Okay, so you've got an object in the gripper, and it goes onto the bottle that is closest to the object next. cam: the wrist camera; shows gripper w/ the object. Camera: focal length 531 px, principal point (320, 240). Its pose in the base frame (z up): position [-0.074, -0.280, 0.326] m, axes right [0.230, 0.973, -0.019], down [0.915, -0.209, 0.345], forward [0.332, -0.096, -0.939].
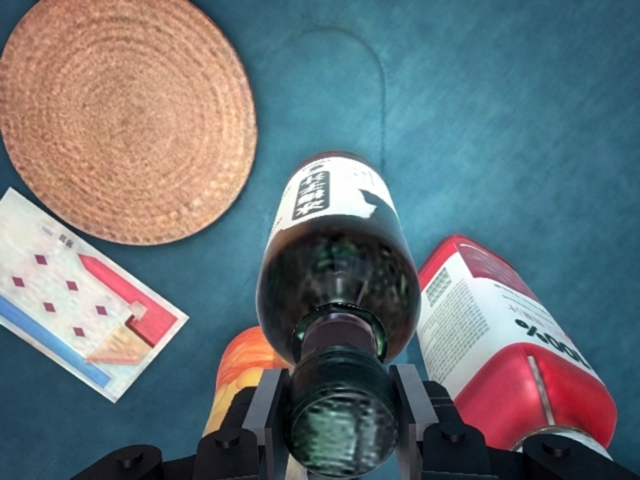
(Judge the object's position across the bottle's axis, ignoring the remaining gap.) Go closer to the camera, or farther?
Farther.
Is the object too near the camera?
Yes
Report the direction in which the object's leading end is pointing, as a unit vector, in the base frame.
[-0.01, -0.01, -1.00]
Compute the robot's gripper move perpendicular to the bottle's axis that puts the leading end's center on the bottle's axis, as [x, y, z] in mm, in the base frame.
[3.2, -0.5, 0.0]
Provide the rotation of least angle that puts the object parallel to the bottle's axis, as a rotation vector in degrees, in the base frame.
[0, 0, 0]
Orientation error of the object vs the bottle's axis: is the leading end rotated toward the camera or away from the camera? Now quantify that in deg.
0°
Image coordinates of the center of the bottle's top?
(339, 376)
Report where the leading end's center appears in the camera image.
(339, 390)
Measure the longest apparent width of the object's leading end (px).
105 px
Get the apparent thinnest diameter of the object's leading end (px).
87 px
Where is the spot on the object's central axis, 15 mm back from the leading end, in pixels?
(341, 426)
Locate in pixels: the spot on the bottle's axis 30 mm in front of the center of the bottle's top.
(341, 448)
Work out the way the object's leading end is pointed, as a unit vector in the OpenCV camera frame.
[0.01, -0.35, 0.94]
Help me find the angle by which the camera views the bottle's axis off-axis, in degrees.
35°
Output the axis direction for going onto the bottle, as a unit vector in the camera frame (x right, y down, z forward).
[0.02, -0.34, 0.94]
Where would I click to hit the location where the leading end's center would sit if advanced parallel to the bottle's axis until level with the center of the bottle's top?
(338, 367)
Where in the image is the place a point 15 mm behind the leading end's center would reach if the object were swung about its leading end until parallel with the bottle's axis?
(340, 426)
